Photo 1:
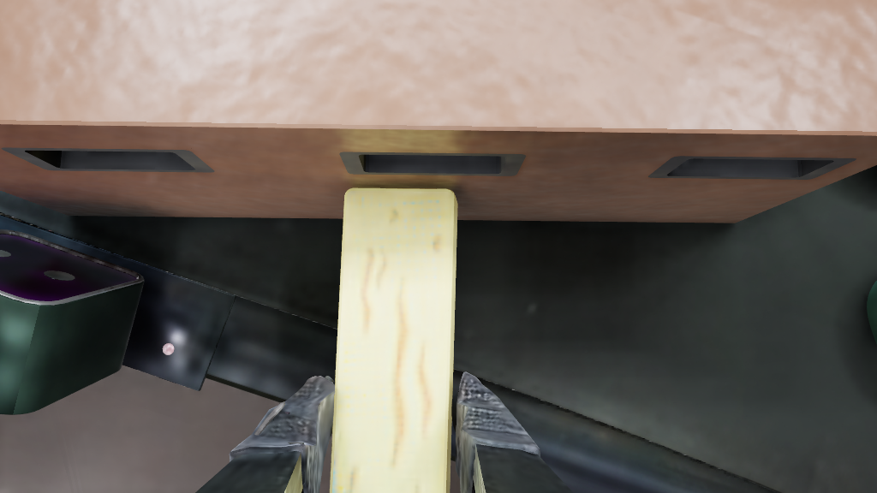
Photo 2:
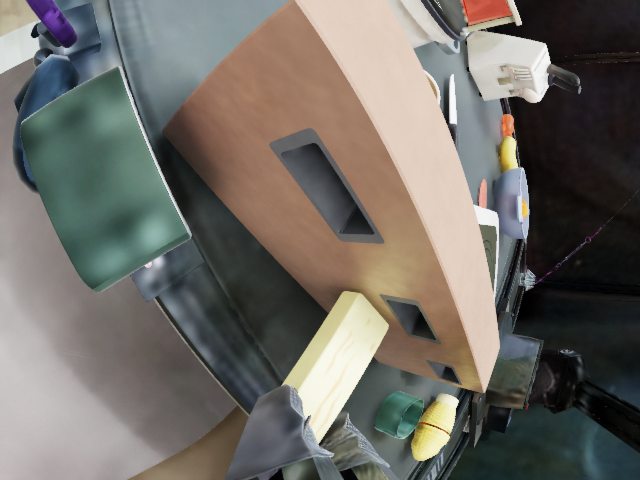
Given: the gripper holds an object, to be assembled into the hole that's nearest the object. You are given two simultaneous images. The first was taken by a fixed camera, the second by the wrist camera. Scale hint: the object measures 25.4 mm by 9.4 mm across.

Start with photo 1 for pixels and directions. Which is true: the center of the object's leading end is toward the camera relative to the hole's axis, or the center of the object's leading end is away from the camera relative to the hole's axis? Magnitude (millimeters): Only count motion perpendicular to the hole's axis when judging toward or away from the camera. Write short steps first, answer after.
Photo 1: leading end at (402, 192), hole at (432, 164)
Photo 2: leading end at (368, 308), hole at (413, 321)
Let g be the gap along the axis, d the offset away from photo 1's camera, and s the offset to the right in photo 1
s ≈ -6.5 mm
In photo 1 it looks 6.4 mm out along the axis: 0.96 g + 0.27 d + 0.01 s = 6.4
In photo 2 it looks -19.1 mm across the axis (right is positive): -0.89 d + 0.45 s = -19.1
Solving: g = 1.6 mm, d = 18.2 mm
=> 18.2 mm away
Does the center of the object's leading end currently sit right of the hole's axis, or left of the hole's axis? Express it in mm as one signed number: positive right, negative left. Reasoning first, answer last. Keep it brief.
Leading end at (402, 192), hole at (432, 164)
Gap along the axis ≈ 1.5 mm
Pushed straight in, it lands at (402, 185)
Its miss has a component of 29.8 px left
Scale that way ≈ 4.57 px/mm
Offset = 29.8 / 4.57 = 6.5 mm
=> -6.5
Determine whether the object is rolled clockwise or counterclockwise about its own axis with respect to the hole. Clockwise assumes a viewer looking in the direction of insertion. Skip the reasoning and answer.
Counterclockwise
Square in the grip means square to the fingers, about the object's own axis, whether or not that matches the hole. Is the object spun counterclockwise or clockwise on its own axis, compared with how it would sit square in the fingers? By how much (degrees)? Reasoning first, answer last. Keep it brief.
Across its leading end, its midline runs from (349, 191) to (456, 192)
Square in the fingers, that would run from (347, 189) to (456, 194)
So it's rolled about 8° counterclockwise
=> 8 degrees counterclockwise
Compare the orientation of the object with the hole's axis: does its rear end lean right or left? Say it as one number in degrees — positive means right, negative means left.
-1
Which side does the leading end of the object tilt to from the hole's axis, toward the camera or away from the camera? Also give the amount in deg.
1 degree toward
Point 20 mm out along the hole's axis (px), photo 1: (431, 261)
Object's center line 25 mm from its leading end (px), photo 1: (398, 299)
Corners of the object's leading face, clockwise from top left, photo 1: (344, 187), (455, 188), (457, 196), (353, 195)
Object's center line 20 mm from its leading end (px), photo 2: (343, 349)
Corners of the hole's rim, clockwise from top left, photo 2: (385, 299), (417, 305), (436, 340), (409, 334)
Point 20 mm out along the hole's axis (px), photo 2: (391, 367)
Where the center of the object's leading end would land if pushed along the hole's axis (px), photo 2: (369, 305)
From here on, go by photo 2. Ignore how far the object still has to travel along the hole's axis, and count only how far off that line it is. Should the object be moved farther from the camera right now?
No
